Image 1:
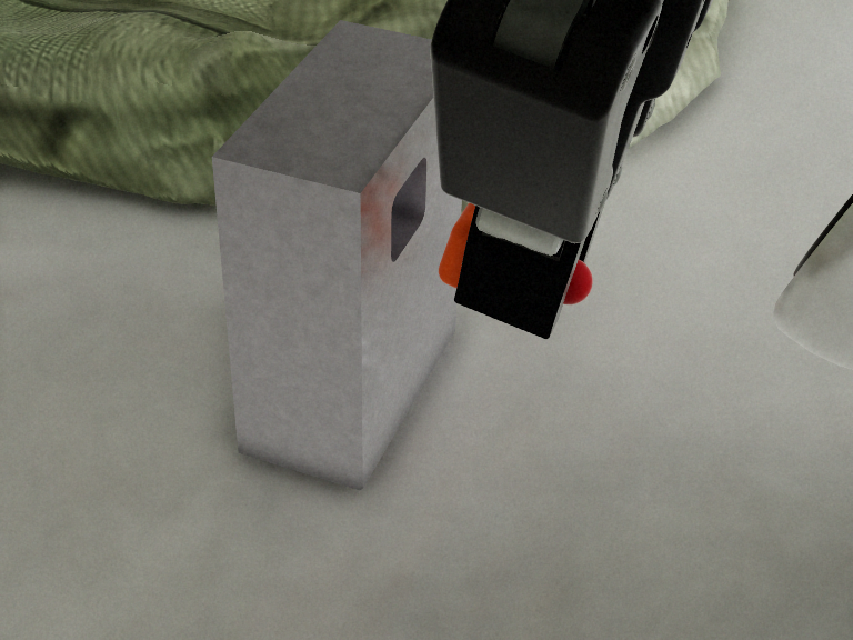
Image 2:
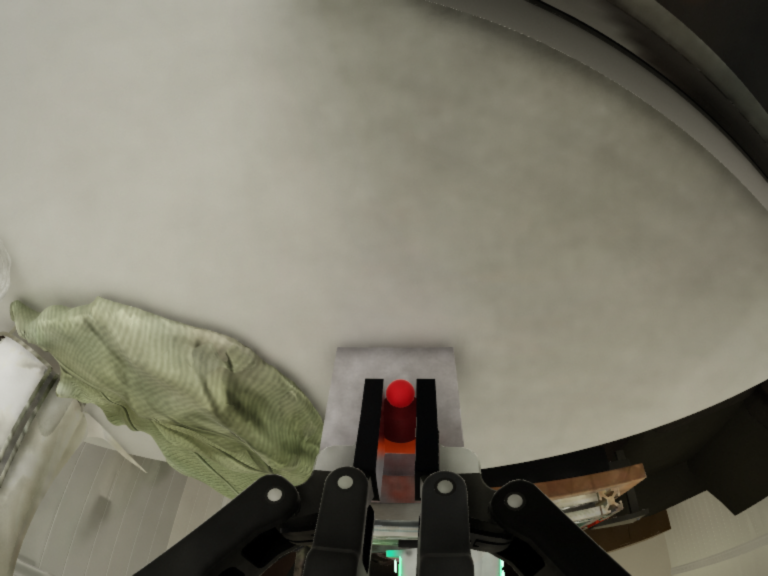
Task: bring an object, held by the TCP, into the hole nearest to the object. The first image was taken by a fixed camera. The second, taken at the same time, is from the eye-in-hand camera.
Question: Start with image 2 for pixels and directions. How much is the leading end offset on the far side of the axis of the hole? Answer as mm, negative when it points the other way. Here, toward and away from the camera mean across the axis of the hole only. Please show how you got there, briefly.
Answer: Image 2: leading end at (401, 440), hole at (402, 456)
Image 1: leading end at (456, 230), hole at (409, 209)
Let g be the gap along the axis, d the offset away from image 2's camera, and s the offset to the right in image 2
s ≈ -0.3 mm
In image 2 it looks 6.7 mm out along the axis: 0.39 g + 0.92 d = 6.7
In image 1 it looks 10.7 mm out along the axis: 0.95 g + 0.19 d - 0.23 s = 10.7
Solving: g = 10.6 mm, d = 2.8 mm
Final answer: +2.8

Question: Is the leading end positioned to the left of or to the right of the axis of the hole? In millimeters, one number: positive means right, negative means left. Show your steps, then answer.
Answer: Leading end at (401, 440), hole at (402, 456)
Gap along the axis ≈ 10.6 mm
Pushed straight in, it lands at (401, 450)
Its miss has a component of 0.8 px left
Scale that way ≈ 2.43 px/mm
Offset = 0.8 / 2.43 = 0.3 mm
Final answer: -0.3

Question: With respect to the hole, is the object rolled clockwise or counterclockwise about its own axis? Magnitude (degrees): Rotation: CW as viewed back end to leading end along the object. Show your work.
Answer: Across its leading end, its midline runs from (378, 439) to (424, 440)
Matched to the hole, that would run from (378, 440) to (424, 440)
So it's rolled about 1° clockwise
Final answer: Clockwise, 1 deg

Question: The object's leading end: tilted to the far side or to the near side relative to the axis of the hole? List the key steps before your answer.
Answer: If it were straight, the object would be seen about 25° from end-on
It's seen about 39° from end-on
Its back end leans 39 - 25 = 14° to the far side, so its leading end points to the near side
Final answer: Near side

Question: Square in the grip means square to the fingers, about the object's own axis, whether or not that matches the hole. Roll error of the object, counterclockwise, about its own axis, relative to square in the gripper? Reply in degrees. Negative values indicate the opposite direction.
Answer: 0
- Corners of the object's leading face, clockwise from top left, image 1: (480, 180), (460, 234), (432, 280), (451, 225)
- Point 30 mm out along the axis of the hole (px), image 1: (544, 242)
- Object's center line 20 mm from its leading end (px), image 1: (542, 269)
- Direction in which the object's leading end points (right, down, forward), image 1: [-0.90, -0.42, 0.10]
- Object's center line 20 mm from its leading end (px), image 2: (400, 405)
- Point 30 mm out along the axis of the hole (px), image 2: (401, 423)
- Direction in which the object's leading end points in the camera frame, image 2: [0.04, 0.90, 0.43]
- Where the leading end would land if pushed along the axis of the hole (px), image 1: (409, 218)
